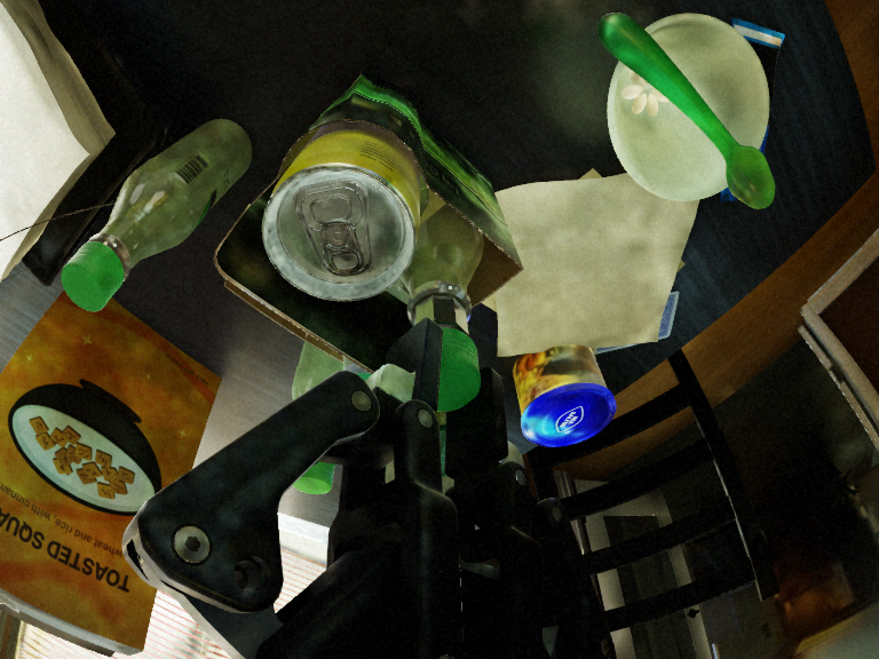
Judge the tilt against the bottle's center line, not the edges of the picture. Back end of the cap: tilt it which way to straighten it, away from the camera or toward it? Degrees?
Away from the camera, 8°
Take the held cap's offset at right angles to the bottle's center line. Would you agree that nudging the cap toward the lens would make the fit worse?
No
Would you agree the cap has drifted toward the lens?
No
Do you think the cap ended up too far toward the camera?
No
